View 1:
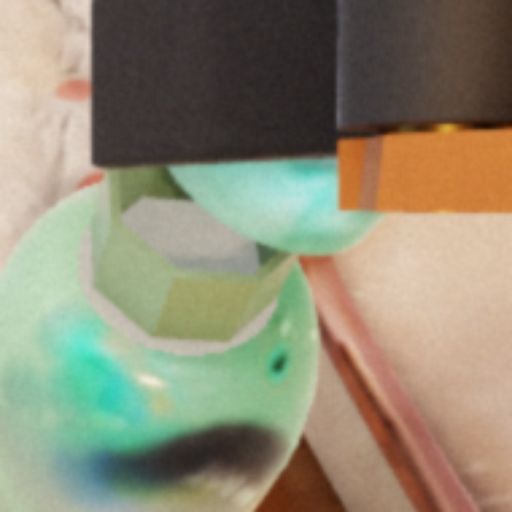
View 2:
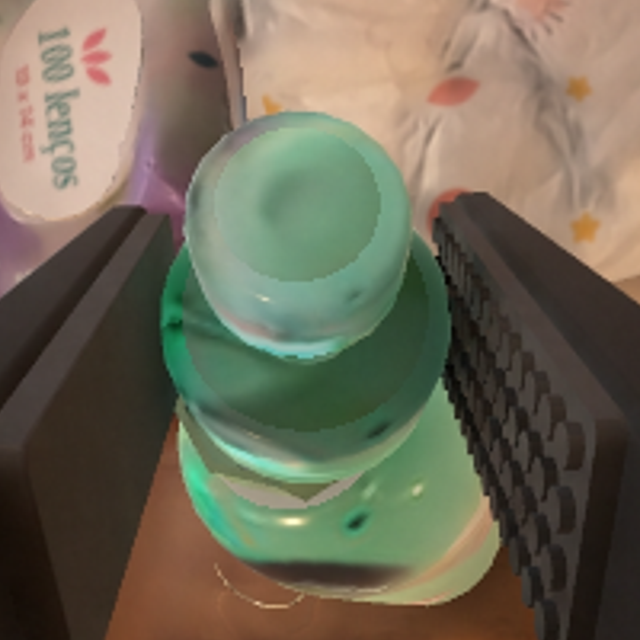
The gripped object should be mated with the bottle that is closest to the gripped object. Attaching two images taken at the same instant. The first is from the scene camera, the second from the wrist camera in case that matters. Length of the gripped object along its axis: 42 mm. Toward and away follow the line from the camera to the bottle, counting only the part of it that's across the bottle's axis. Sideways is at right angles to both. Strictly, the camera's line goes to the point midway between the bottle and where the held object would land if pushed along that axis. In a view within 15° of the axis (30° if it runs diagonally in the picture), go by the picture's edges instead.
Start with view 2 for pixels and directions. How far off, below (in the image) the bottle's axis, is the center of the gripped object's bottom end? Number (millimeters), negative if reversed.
-2
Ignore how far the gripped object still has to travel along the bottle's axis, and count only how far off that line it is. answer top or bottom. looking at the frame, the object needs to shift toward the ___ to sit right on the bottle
bottom
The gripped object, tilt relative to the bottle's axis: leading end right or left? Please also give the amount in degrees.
14.3 deg left
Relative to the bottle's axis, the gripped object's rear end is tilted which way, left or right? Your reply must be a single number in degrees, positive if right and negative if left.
14.3
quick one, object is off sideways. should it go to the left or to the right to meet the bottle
to the left
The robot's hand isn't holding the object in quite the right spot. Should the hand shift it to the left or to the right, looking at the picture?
It should shift it to the left.
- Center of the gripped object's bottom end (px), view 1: (262, 157)
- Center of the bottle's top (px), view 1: (205, 199)
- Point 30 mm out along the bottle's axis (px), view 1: (273, 28)
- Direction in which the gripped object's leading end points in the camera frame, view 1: [-0.35, 0.61, 0.71]
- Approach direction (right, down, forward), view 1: [-0.11, 0.60, 0.79]
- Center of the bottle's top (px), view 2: (266, 389)
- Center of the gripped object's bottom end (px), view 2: (309, 360)
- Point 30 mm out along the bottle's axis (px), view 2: (175, 313)
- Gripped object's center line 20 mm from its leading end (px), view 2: (304, 303)
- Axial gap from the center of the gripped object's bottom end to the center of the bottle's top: 5 mm
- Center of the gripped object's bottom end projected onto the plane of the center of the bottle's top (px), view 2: (318, 370)
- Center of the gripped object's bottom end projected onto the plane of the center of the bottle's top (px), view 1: (251, 180)
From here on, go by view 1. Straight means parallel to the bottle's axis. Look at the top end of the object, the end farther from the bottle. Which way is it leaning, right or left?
Right
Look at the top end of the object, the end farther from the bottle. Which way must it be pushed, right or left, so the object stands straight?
Left
